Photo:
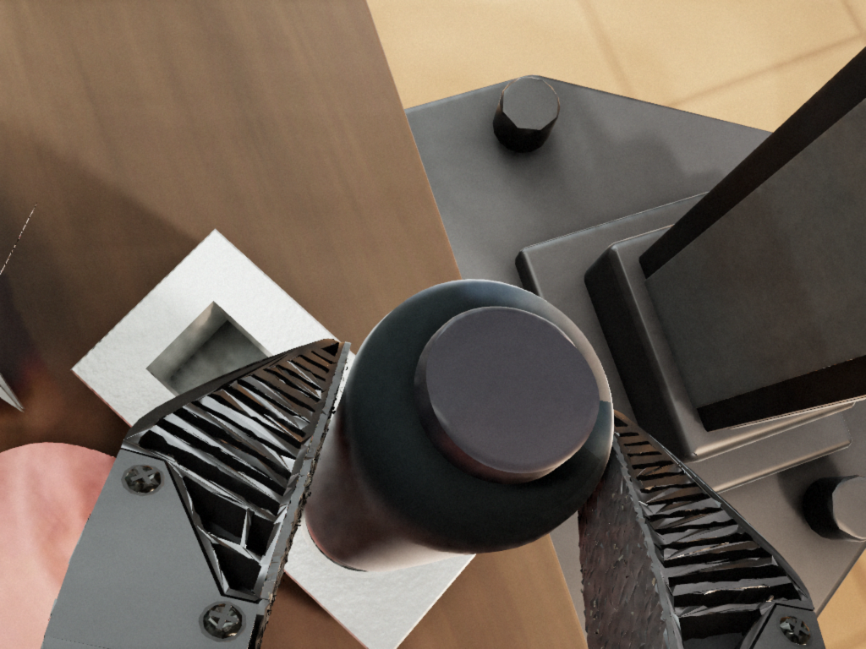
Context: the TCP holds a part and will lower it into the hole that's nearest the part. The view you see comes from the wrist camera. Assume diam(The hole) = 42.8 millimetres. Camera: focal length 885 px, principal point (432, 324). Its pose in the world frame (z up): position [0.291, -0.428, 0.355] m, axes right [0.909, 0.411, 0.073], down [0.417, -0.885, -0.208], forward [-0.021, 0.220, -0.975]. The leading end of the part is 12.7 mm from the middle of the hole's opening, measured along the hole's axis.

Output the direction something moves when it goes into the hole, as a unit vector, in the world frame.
[0.00, 0.00, -1.00]
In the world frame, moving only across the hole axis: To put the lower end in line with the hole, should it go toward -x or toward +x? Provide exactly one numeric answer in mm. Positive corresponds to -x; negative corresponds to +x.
-0.3
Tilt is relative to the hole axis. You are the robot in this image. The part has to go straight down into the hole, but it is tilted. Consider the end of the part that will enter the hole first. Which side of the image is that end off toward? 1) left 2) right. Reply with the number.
1
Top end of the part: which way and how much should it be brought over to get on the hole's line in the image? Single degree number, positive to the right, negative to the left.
-10.3°
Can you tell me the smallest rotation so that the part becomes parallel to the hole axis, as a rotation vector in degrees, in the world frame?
[12, -6, 0]
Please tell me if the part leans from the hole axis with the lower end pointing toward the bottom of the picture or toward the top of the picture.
down
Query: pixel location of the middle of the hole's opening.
(366, 506)
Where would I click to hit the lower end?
(365, 505)
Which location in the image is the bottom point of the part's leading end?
(366, 570)
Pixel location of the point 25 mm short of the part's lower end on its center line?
(382, 492)
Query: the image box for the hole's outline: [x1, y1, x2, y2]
[297, 437, 435, 577]
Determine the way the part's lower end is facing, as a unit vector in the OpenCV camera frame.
[-0.25, 0.34, 0.91]
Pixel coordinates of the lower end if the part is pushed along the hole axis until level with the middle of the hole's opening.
(365, 506)
